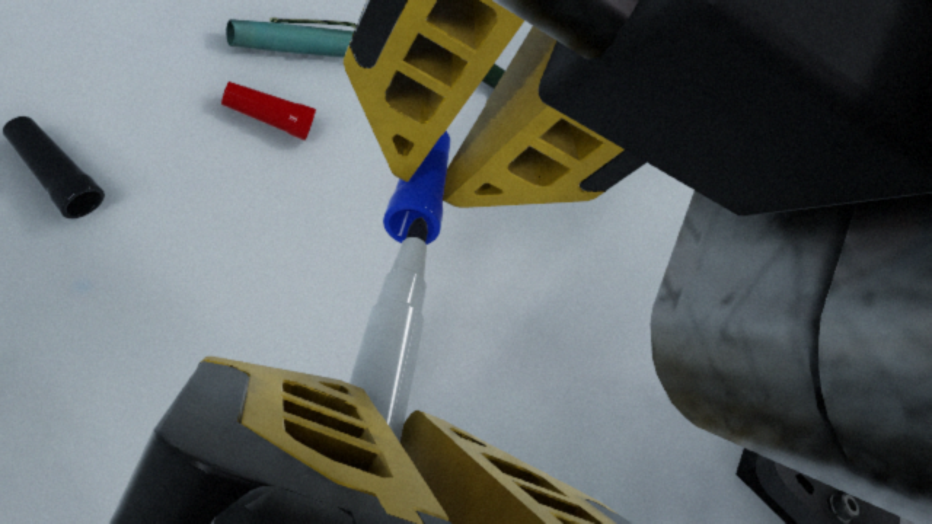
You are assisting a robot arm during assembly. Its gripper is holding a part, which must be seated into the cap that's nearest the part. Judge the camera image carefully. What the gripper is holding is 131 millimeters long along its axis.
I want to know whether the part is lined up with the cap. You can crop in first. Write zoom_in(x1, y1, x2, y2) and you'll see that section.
zoom_in(350, 160, 500, 310)
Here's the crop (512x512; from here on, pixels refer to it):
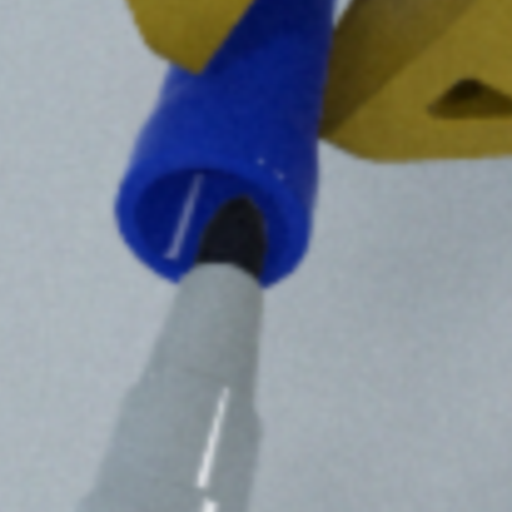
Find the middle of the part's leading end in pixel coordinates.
(244, 200)
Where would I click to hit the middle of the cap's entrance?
(211, 226)
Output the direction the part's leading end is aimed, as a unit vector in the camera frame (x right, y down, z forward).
[0.12, -0.74, 0.66]
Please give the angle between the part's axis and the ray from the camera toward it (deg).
46
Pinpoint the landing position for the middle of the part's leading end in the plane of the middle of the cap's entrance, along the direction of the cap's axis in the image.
(245, 195)
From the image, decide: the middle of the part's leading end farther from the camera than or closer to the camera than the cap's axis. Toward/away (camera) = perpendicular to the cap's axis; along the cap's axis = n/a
closer
